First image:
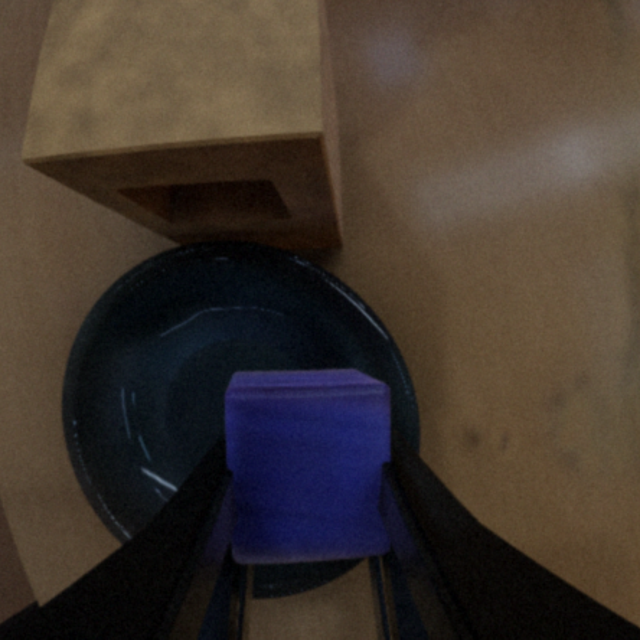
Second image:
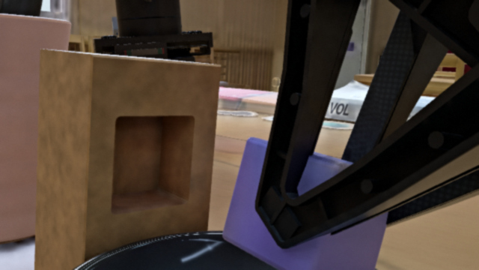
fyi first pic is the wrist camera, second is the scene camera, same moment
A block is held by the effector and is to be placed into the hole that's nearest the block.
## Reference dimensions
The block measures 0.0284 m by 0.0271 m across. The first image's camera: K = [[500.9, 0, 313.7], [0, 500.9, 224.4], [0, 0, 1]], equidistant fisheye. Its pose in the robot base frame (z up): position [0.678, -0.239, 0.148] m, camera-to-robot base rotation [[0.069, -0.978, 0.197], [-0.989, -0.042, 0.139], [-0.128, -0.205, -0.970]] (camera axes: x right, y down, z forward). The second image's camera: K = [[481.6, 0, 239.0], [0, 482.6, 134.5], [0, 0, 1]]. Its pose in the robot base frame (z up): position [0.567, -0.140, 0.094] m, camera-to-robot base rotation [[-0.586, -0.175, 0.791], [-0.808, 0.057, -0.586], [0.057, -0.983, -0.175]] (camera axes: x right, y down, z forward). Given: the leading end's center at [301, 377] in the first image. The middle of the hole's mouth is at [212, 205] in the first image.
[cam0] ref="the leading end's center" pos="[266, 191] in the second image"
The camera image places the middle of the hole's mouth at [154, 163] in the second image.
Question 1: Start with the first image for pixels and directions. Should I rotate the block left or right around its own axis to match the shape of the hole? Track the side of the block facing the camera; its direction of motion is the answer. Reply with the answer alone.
Left
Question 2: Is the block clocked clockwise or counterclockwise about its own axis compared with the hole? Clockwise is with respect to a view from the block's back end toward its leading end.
Clockwise
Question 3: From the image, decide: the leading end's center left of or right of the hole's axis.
Right
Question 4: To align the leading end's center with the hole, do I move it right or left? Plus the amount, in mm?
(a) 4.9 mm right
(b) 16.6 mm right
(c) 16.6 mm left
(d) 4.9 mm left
c
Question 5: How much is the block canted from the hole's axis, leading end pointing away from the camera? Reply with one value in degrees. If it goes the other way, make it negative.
-1
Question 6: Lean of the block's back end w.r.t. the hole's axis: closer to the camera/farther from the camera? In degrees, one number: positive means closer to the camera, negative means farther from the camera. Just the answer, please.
-1
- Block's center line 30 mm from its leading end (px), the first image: [305, 525]
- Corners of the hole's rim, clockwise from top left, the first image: [113, 189], [270, 178], [293, 218], [171, 224]
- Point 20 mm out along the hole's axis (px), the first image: [211, 308]
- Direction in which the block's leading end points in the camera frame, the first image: [-0.02, -0.98, 0.19]
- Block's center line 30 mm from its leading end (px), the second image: [353, 226]
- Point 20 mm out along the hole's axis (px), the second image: [192, 178]
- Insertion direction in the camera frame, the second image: [-0.66, -0.17, 0.73]
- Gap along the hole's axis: 33.1 mm
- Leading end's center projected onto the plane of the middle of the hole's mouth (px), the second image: [197, 166]
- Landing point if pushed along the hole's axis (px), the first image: [297, 204]
